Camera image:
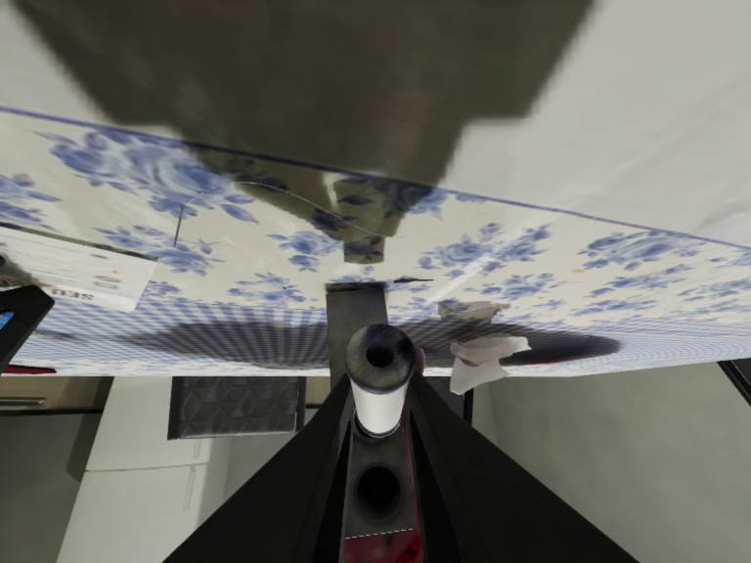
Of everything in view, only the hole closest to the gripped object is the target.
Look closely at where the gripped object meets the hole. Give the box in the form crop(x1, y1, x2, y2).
crop(280, 320, 500, 540)
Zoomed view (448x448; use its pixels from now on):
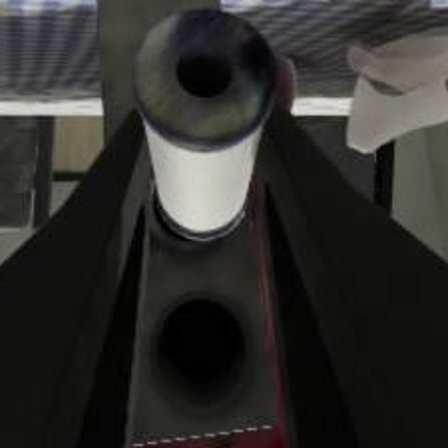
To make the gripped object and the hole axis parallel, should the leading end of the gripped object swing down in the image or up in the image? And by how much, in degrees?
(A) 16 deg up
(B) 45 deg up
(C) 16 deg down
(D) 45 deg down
A
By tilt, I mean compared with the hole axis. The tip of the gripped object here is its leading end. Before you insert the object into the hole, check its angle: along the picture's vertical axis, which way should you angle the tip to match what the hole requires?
Up
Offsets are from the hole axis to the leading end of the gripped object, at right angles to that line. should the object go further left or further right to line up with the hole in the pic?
further left
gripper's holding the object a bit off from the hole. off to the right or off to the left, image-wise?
to the right
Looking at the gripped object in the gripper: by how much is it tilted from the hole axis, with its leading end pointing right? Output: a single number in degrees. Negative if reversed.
-1
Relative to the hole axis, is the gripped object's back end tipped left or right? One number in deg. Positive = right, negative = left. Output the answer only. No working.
+1
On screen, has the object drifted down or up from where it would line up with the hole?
Up
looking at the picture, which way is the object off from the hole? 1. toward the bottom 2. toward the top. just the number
2
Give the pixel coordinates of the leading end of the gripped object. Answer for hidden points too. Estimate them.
(202, 187)
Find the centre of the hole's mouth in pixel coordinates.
(186, 203)
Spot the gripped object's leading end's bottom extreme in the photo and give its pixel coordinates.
(202, 240)
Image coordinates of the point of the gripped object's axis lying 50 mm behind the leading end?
(203, 96)
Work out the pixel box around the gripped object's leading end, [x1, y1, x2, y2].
[154, 139, 249, 240]
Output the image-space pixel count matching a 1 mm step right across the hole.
3.8
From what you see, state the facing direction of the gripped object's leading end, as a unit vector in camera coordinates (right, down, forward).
[0.00, 0.63, 0.78]
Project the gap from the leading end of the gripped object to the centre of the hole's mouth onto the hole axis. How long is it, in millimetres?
Unclear from nearly end-on: roughly 15 to 33 mm. A look from the side would help.
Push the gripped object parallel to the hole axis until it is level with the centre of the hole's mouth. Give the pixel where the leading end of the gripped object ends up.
(204, 184)
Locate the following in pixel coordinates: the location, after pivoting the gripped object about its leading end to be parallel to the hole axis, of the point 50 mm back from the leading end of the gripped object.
(197, 196)
